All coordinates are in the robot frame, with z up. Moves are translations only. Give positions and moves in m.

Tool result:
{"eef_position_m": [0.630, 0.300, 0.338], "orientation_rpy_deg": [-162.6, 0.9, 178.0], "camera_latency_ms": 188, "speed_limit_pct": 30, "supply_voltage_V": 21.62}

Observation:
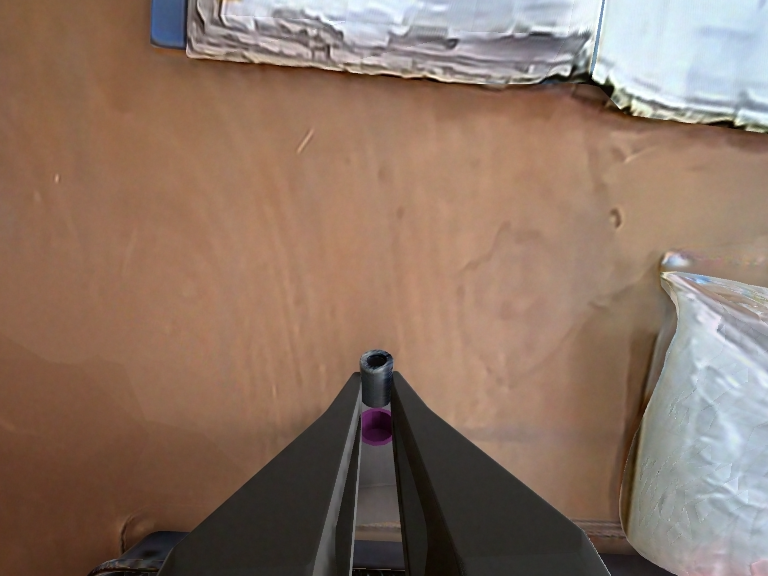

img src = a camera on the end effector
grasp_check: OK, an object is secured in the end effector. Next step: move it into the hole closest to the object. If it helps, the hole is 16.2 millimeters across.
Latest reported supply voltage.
21.62 V
